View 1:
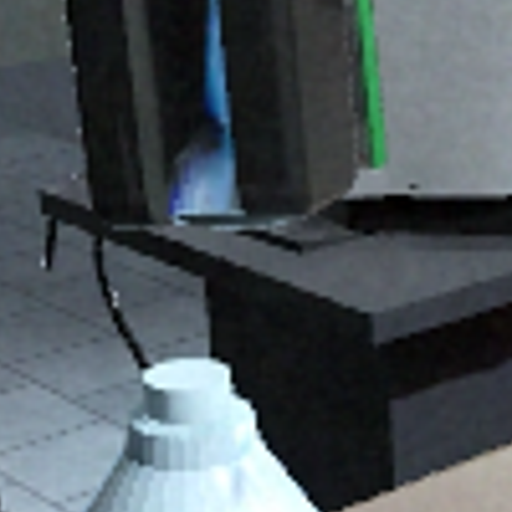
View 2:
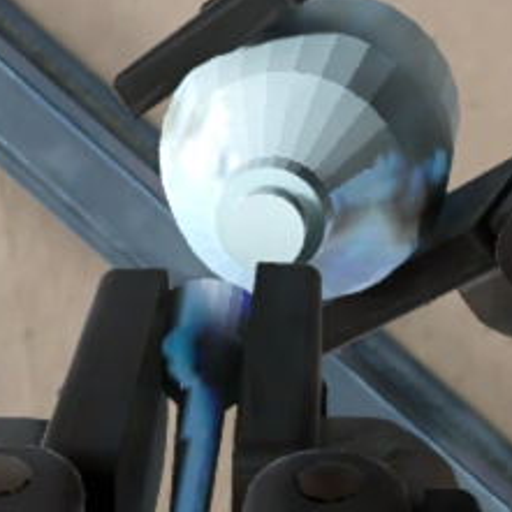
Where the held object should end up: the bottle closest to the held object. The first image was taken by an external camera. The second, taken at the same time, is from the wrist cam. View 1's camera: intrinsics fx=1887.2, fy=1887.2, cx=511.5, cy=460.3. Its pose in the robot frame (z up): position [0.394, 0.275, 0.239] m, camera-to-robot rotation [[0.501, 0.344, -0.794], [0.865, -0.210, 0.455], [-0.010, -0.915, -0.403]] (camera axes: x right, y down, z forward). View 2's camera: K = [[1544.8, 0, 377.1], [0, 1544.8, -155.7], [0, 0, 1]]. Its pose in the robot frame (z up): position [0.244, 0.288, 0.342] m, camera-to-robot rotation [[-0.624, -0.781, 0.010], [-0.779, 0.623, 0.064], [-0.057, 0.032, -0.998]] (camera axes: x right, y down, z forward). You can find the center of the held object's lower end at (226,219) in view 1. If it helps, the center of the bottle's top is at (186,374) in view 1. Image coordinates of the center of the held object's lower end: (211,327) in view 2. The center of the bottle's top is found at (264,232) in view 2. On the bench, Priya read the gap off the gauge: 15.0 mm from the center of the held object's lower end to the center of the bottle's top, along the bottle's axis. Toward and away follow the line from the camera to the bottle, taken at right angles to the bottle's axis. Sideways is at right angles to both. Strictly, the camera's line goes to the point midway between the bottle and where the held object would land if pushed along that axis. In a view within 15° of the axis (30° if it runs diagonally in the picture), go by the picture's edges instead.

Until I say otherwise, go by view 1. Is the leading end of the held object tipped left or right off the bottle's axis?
Left
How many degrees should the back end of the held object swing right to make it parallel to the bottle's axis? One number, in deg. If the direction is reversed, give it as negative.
-5
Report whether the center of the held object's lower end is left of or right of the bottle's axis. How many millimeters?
Right, 5 mm
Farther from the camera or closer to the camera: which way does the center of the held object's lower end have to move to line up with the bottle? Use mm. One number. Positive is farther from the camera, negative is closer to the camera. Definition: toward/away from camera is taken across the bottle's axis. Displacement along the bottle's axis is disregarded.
-4
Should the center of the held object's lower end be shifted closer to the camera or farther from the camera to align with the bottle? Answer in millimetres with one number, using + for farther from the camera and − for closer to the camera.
-4
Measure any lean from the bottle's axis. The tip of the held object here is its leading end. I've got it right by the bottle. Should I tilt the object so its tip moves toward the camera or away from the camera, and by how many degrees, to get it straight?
Tip away from the camera, 24°
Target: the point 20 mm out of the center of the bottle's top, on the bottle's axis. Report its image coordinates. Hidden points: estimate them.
(170,186)
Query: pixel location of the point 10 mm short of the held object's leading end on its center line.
(227,122)
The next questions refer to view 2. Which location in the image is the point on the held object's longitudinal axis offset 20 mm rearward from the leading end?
(189,484)
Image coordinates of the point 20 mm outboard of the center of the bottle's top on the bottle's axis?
(238,289)
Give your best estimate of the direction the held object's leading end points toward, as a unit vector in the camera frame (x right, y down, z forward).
[0.00, -0.44, 0.90]
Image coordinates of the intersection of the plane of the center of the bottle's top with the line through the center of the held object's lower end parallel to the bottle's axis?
(232,282)
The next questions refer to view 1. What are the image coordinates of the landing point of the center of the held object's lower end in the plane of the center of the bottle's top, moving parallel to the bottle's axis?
(236,356)
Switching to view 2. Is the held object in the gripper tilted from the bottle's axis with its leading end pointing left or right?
Left
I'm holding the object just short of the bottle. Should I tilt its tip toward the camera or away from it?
Away from the camera.
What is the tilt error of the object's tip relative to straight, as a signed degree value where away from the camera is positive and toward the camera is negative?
-21°
